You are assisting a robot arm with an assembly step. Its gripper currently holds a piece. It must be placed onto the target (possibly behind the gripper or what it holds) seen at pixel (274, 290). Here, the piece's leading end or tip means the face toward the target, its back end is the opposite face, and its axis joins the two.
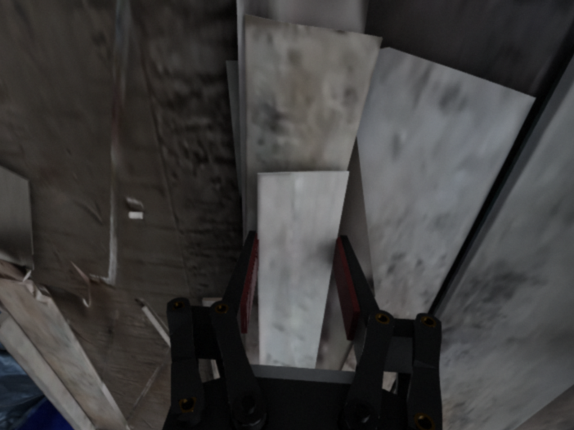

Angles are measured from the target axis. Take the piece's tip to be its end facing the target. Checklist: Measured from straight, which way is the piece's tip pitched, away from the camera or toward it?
The tip is pitched 8° away from the camera.
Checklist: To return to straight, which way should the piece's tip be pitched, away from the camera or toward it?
The tip should be pitched 8° toward the camera.
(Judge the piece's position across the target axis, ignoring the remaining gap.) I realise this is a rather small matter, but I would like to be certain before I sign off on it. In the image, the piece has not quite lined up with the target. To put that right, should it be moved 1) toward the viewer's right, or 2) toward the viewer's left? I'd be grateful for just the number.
2
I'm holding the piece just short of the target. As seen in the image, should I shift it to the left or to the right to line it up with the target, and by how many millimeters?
To the left, 16.2 mm
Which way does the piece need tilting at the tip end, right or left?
Right
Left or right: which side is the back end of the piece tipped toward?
Right
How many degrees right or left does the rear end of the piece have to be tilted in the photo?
11° left.
